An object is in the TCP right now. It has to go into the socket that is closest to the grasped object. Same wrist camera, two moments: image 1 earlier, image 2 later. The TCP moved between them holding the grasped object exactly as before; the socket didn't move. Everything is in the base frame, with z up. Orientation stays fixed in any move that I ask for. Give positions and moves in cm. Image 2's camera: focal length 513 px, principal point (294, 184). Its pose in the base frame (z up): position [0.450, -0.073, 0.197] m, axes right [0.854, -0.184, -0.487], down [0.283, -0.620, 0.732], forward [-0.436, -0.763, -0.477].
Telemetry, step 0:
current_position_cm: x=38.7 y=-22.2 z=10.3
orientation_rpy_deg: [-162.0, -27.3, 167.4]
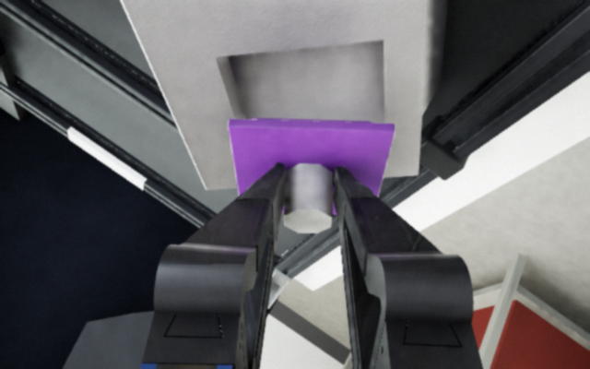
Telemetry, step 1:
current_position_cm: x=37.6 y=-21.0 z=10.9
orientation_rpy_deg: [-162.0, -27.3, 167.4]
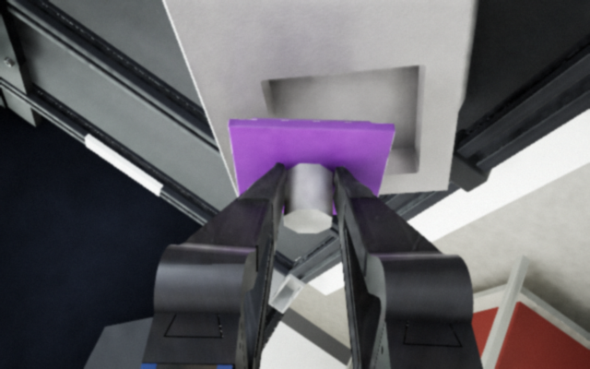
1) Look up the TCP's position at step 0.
x=38.7 y=-22.2 z=10.3
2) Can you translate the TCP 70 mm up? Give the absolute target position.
x=37.6 y=-21.0 z=17.9
